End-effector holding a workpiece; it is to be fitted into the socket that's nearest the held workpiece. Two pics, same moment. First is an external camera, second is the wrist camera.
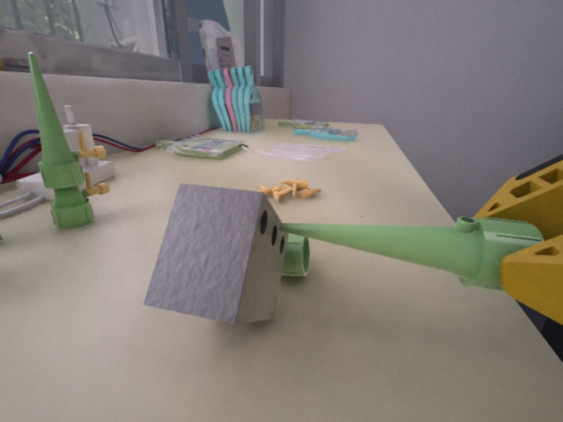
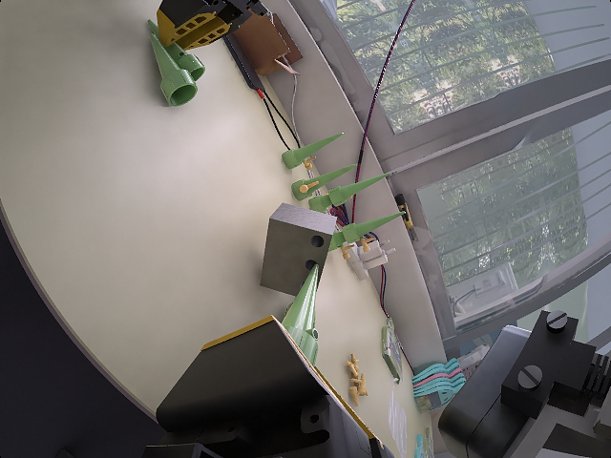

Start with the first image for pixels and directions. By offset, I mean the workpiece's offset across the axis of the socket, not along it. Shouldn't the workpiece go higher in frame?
No

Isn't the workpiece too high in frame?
Yes

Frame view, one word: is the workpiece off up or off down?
up
